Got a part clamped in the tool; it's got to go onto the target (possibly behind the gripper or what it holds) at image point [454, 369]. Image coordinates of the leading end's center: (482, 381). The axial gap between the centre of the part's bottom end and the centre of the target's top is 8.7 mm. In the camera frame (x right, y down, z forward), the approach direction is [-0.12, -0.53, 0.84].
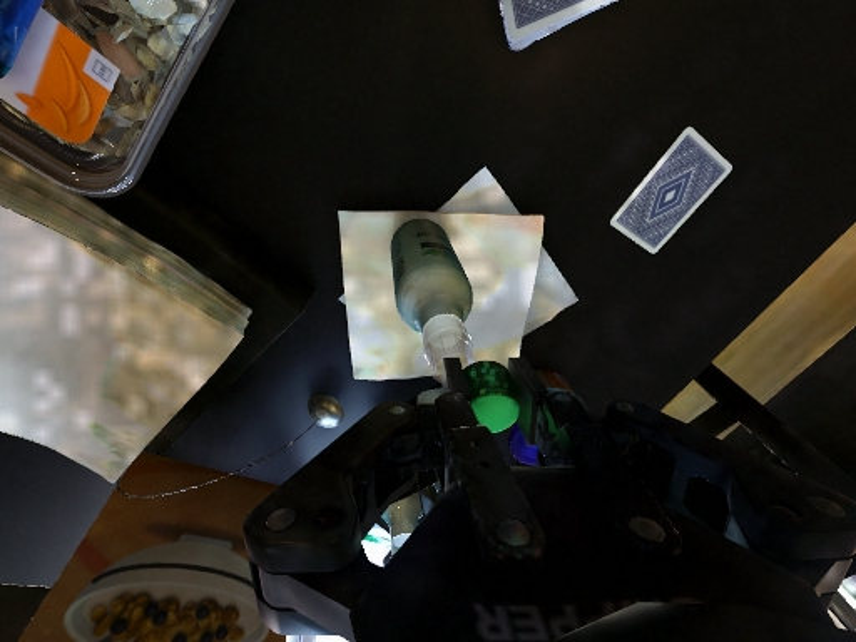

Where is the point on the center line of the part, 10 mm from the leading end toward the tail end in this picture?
(487, 397)
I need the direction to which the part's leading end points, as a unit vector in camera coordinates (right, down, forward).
[-0.06, -0.53, 0.85]
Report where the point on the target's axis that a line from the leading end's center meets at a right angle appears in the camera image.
(458, 382)
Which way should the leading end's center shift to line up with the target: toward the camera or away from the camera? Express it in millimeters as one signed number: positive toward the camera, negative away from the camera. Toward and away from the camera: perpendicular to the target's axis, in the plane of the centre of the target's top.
4.2
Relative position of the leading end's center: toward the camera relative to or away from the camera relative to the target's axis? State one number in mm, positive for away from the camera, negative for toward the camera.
4.2
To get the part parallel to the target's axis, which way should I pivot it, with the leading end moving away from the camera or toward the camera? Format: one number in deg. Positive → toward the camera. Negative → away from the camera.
2
